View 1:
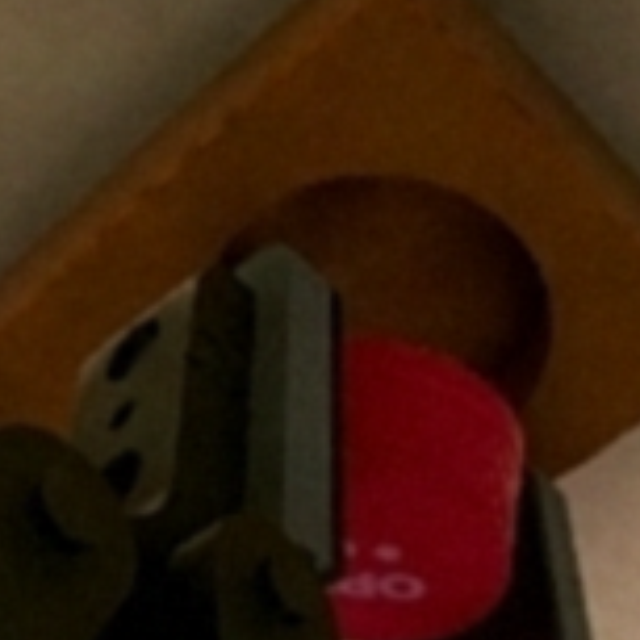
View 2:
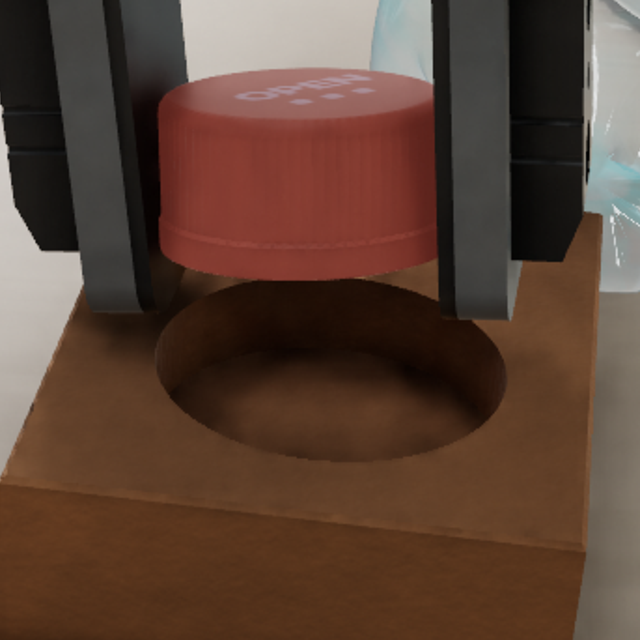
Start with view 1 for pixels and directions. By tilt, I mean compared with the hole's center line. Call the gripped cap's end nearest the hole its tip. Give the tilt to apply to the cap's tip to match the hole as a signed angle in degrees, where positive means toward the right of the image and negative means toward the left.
-4°

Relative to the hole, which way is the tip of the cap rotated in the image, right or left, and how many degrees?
Right, 4 degrees

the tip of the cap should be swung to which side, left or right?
left

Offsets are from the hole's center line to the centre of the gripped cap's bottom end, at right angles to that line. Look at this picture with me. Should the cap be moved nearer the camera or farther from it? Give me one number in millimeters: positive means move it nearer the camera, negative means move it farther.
+5 mm

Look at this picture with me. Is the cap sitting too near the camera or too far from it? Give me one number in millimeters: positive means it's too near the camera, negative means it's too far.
-5 mm

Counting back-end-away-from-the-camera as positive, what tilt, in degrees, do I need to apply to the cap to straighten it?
-15 degrees

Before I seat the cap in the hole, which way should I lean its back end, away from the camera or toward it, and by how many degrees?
Toward the camera, by 15 degrees.
